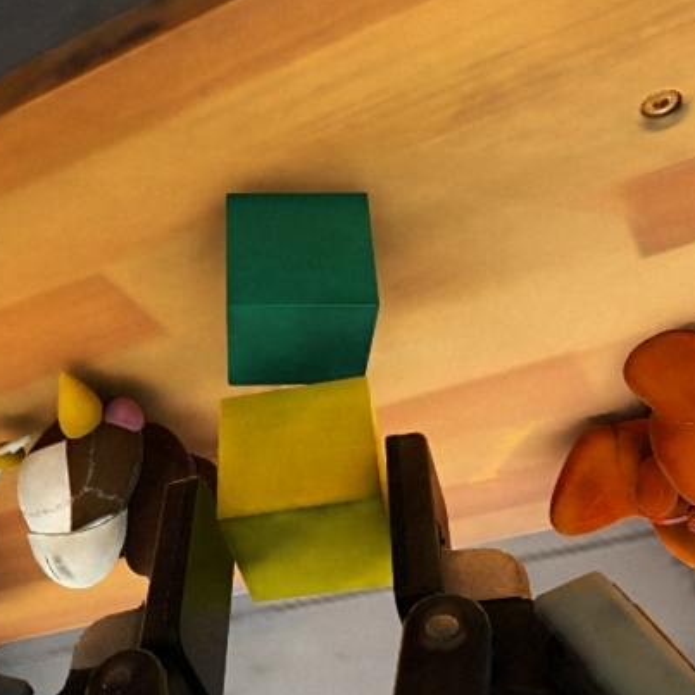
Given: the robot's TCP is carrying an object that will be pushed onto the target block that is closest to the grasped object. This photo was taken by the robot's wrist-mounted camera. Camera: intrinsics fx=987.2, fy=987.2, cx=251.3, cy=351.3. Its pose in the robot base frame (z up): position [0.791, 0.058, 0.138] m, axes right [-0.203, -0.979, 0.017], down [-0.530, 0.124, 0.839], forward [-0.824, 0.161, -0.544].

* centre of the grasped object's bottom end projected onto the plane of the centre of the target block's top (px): [302, 378]
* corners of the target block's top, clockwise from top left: [225, 306], [381, 305], [364, 386], [227, 387]
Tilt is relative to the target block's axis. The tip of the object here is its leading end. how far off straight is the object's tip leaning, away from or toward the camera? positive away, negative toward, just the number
+12.1°
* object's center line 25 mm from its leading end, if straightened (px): [312, 549]
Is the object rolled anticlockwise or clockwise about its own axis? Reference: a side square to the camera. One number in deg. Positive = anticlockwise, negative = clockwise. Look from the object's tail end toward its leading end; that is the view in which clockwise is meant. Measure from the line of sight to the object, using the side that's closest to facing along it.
+8.4
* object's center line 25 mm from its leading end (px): [311, 536]
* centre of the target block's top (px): [299, 349]
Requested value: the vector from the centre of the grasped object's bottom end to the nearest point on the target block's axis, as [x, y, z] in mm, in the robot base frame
[11.4, -1.2, 0.0]
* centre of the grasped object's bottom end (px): [305, 433]
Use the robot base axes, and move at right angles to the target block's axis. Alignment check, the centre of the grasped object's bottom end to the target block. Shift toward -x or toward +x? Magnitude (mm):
+x, 11.4 mm
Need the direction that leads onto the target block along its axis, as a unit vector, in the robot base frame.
[0.00, 0.00, -1.00]
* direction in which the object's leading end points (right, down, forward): [-0.01, -0.71, 0.71]
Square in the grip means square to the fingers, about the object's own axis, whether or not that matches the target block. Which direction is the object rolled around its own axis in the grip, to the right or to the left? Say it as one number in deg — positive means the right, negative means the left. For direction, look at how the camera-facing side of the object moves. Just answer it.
+5.0
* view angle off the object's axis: 49.8 degrees
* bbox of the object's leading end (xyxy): [218, 373, 386, 485]
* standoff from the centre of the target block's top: 13.1 mm
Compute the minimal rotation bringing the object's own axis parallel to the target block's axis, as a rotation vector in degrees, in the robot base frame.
[-2, -12, 0]
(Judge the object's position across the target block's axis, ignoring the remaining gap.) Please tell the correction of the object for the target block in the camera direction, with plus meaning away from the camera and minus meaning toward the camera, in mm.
-11.4 mm
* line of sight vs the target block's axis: 57.0 degrees
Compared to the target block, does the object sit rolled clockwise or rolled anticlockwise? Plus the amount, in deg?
anticlockwise, 13.3 degrees
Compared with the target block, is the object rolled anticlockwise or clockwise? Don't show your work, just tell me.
anticlockwise
